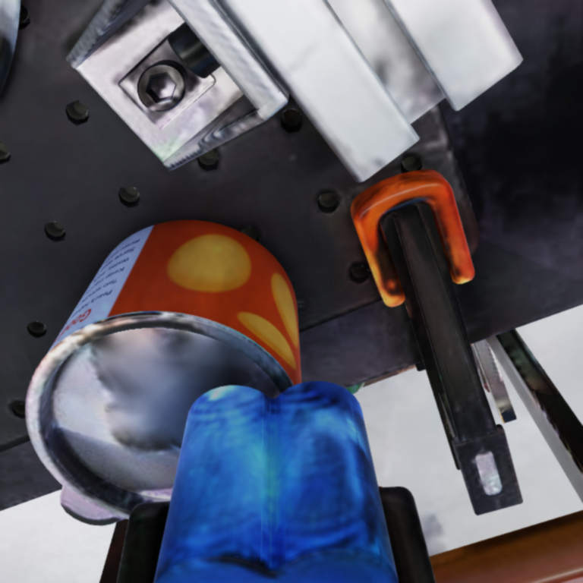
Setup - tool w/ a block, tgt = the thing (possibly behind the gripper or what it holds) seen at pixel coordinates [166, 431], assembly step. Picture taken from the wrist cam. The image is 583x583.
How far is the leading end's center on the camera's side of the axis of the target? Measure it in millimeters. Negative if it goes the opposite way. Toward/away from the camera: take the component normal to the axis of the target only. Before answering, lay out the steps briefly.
Leading end at (277, 450), target at (166, 431)
Gap along the axis ≈ 9.8 mm
Pushed straight in, it lands at (276, 419)
Its miss has a component of 21.5 px toward the camera
Scale that way ≈ 3.25 px/mm
Offset = 21.5 / 3.25 = 6.6 mm
=> 6.6
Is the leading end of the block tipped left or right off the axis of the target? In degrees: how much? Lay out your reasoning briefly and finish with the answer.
Leading end at (277, 450)
20 mm back along its center line: (278, 526)
If it were straight, that would be at (278, 528)
The difference has a component of 0.7 px left
At about 5.33 px/mm, that's 0.7 / 5.33 = 0.1 mm
Its back end leans asin(0.1 / 20) = 0° that way
=> 0 degrees
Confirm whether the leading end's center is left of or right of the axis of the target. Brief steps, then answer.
Leading end at (277, 450), target at (166, 431)
Gap along the axis ≈ 9.8 mm
Pushed straight in, it lands at (276, 419)
Its miss has a component of 108.0 px right
Scale that way ≈ 4.3 px/mm
Offset = 108.0 / 4.3 = 25.1 mm
=> Right
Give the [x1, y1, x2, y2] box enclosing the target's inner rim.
[40, 328, 289, 515]
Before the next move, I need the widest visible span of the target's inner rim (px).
250 px
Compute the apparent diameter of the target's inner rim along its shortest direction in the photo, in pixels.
185 px
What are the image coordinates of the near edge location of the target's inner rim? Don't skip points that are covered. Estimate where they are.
(171, 328)
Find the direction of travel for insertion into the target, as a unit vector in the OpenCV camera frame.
[-0.03, -0.49, 0.87]
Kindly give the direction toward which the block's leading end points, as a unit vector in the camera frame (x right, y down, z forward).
[-0.03, -0.46, 0.89]
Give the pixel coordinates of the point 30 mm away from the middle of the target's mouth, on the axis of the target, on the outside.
(141, 544)
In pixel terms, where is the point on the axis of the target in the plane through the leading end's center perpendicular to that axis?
(159, 463)
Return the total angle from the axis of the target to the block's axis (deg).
1 degree
